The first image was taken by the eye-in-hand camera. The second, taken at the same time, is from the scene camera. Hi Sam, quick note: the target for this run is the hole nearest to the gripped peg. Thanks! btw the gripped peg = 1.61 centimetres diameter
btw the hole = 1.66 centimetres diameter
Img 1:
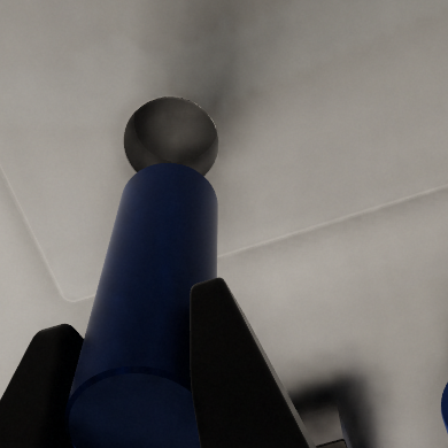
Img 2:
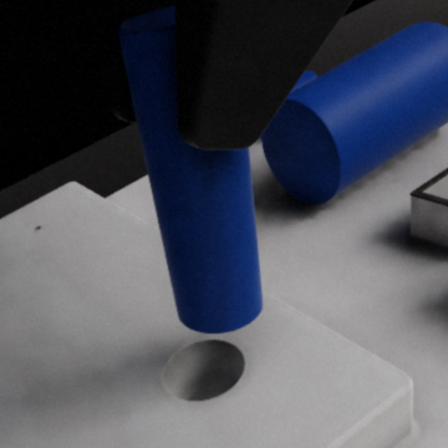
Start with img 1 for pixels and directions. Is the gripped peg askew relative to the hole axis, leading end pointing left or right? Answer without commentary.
left
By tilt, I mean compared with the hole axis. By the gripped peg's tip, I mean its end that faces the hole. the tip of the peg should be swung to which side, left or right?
right
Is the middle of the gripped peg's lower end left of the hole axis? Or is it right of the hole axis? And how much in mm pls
2.1 mm right
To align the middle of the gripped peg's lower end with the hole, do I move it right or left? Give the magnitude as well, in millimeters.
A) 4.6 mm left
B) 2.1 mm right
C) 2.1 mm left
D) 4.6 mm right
C
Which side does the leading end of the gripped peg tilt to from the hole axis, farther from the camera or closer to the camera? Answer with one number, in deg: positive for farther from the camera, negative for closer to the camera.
-6
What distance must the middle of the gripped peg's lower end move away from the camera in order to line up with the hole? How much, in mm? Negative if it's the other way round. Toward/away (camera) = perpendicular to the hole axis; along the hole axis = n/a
-6.5
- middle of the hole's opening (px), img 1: (171, 143)
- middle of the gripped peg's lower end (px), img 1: (169, 205)
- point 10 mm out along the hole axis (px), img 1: (166, 161)
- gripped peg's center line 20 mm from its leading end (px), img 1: (160, 272)
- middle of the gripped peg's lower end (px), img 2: (220, 308)
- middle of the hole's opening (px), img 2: (202, 368)
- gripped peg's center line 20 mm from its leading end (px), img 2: (205, 212)
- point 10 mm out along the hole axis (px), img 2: (190, 332)
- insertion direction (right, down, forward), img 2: [0.27, 0.74, 0.62]
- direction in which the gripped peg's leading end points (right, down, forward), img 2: [0.18, 0.77, 0.61]
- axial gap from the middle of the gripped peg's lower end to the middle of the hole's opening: 12.5 mm
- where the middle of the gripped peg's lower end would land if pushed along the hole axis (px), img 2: (233, 354)
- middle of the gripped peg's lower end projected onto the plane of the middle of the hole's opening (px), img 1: (175, 178)
